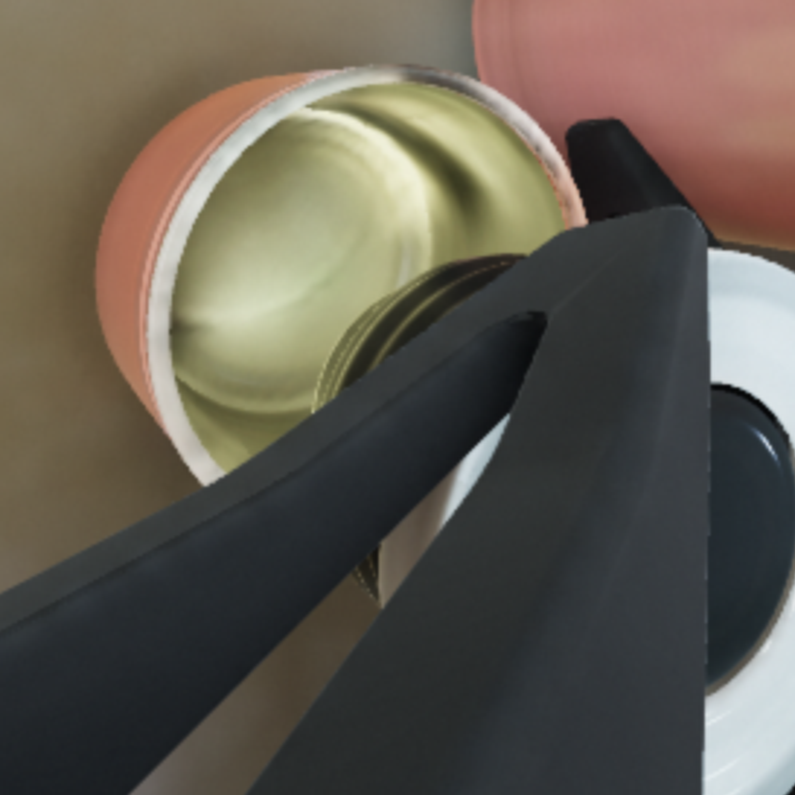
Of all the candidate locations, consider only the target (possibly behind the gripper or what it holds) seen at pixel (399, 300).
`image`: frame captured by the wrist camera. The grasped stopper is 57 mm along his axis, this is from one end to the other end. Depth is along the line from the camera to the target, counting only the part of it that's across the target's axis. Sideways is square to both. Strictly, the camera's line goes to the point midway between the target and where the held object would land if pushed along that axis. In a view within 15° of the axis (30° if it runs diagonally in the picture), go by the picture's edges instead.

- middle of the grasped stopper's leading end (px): (428, 400)
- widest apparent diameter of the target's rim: 457 px
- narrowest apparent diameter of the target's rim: 393 px
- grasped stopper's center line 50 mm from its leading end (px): (663, 525)
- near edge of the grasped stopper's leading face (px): (326, 353)
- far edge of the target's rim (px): (558, 381)
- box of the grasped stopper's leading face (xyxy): [310, 276, 533, 528]
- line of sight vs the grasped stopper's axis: 29°
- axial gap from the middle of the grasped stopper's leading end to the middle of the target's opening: 4.7 mm
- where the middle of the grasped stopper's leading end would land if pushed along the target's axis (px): (413, 391)
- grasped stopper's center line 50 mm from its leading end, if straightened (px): (666, 534)
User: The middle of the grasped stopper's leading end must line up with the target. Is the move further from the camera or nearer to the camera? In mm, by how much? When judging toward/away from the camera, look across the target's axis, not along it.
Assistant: nearer, 8.3 mm
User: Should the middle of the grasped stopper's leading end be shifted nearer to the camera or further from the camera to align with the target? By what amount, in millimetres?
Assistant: nearer, 8.3 mm
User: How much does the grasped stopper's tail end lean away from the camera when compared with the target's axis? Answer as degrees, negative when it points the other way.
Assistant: -1
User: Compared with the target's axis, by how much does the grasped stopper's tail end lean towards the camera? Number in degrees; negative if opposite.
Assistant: 1
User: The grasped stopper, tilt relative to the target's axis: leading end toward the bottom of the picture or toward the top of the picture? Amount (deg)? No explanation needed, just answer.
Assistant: down, 1°
